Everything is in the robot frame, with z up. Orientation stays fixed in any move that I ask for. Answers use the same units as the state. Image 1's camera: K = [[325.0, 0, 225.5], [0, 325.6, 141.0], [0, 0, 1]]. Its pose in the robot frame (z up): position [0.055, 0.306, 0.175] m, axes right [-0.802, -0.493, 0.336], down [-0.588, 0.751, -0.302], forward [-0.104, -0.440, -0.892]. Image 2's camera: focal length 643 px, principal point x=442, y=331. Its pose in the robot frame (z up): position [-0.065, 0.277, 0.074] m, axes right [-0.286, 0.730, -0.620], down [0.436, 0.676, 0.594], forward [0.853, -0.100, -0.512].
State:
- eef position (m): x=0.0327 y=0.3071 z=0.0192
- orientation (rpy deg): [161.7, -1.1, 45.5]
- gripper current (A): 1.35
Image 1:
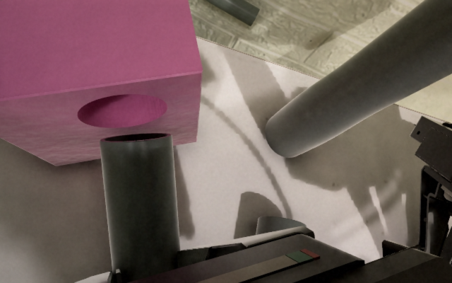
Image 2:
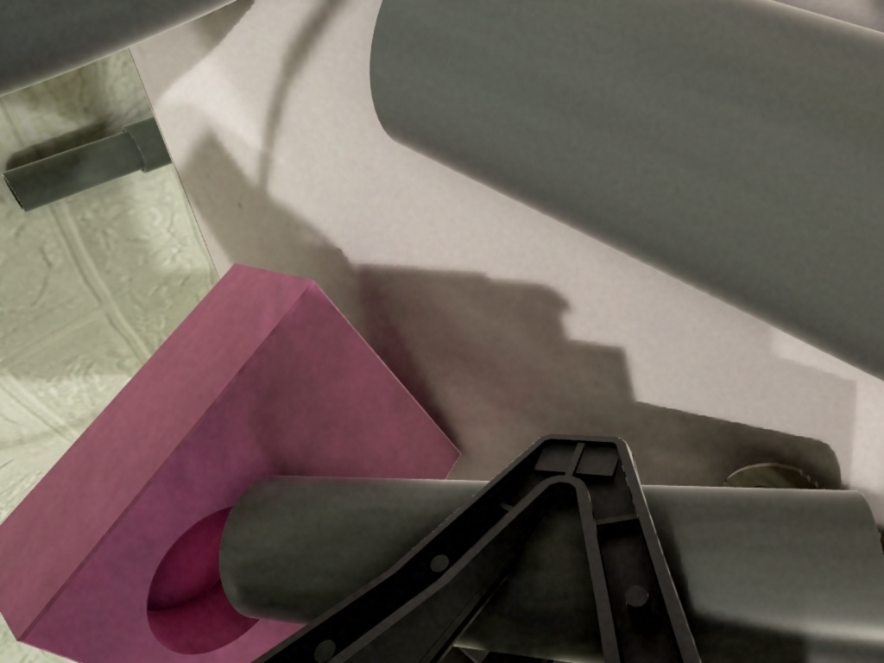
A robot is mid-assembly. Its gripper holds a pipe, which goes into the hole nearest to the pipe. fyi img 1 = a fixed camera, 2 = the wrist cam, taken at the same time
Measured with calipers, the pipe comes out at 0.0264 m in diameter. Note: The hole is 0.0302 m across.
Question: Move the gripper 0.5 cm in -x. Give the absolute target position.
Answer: x=0.0277 y=0.3071 z=0.0192
